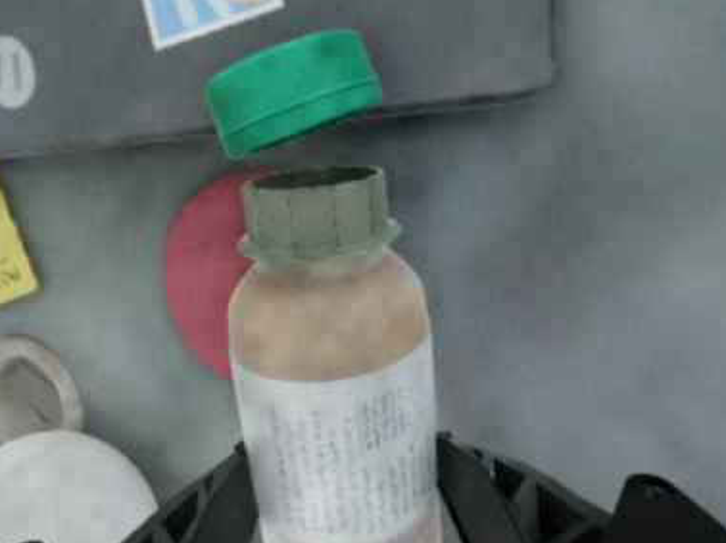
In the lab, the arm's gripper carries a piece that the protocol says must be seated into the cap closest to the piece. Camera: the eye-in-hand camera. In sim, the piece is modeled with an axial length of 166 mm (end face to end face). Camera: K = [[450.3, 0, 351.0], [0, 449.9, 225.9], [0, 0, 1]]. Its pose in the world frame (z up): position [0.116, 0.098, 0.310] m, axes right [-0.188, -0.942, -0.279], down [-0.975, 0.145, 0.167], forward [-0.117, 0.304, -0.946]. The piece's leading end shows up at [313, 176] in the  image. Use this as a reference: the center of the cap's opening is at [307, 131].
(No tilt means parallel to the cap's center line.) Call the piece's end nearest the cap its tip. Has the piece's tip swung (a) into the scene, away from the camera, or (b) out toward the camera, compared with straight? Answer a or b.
b

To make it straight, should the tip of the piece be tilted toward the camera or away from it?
The tip should be tilted 4° away from the camera.

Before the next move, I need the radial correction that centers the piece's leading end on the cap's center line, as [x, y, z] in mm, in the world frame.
[0.7, -1.2, -4.3]

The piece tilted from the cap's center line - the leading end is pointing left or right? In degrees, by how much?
Right, 15°

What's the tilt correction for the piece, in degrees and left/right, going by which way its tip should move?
15° left

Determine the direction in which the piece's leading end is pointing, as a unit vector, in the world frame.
[0.99, -0.13, 0.11]

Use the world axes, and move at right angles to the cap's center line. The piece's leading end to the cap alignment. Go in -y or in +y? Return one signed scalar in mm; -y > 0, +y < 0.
1.2

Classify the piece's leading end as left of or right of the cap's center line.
Left

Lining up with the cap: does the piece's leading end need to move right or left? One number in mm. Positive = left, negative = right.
-2.7

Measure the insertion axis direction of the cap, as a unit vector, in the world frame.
[0.98, 0.14, 0.13]
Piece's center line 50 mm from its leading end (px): [334, 358]
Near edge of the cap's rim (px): [307, 128]
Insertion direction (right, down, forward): [-0.35, -0.92, -0.20]
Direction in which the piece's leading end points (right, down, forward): [-0.09, -0.96, -0.26]
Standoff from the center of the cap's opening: 10.8 mm
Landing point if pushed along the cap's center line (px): [297, 134]
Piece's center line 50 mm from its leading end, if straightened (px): [382, 352]
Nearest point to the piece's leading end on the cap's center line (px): [323, 171]
